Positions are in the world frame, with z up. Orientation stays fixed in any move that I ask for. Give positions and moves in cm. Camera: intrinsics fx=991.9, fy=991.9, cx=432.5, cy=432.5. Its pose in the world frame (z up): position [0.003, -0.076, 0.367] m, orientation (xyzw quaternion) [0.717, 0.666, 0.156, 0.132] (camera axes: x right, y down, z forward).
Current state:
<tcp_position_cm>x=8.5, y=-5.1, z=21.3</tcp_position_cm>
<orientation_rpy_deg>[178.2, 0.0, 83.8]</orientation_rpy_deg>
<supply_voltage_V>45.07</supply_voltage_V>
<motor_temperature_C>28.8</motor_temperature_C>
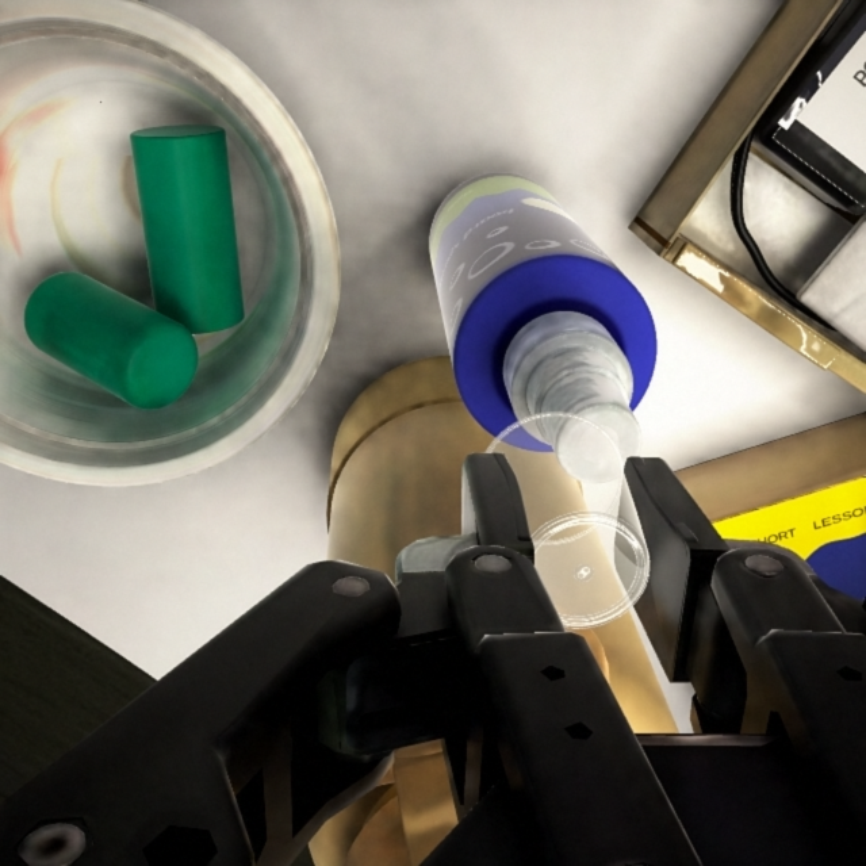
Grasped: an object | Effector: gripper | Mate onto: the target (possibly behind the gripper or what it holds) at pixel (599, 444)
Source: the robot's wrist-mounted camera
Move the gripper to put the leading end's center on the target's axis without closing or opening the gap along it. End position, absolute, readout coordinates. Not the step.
x=8.4, y=-3.9, z=21.3
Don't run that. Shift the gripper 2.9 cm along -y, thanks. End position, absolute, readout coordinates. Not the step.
x=8.5, y=-8.0, z=21.3
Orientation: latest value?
[178.2, 0.0, 83.8]
